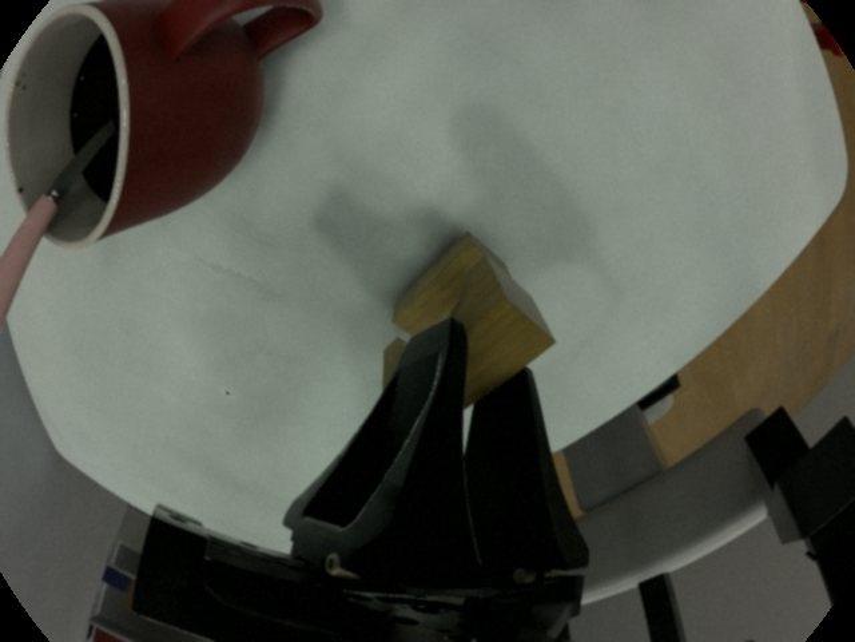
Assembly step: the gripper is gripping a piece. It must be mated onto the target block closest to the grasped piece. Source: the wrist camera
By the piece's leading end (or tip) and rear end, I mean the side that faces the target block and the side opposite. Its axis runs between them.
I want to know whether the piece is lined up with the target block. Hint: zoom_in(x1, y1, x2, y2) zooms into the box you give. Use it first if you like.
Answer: zoom_in(330, 170, 580, 420)
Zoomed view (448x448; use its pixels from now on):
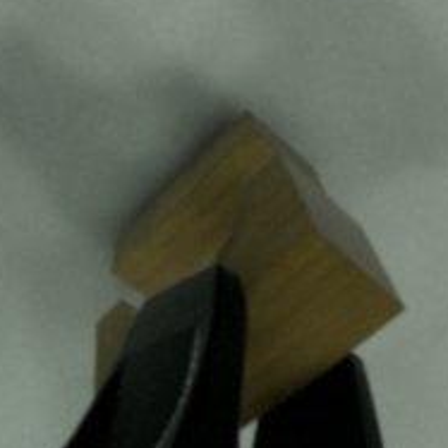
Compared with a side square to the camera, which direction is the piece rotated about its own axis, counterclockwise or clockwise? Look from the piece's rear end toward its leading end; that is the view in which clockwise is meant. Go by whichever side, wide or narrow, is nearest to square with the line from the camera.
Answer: Counterclockwise
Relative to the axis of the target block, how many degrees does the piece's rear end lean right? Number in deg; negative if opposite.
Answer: 3
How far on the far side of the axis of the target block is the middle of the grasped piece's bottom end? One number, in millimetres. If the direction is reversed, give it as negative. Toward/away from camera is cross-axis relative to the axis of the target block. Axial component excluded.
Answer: -8
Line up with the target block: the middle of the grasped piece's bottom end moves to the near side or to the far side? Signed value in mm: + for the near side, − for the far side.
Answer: -8
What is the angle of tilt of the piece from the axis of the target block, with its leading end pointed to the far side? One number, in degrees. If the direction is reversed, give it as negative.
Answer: -3
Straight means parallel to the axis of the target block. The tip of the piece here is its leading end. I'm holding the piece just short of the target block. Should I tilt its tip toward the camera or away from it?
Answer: Away from the camera.
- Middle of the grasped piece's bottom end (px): [226, 276]
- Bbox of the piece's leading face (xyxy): [94, 149, 363, 374]
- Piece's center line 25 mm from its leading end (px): [244, 357]
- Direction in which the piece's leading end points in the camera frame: [-0.08, -0.61, 0.79]
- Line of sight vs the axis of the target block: 33°
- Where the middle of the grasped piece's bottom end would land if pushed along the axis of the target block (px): [217, 210]
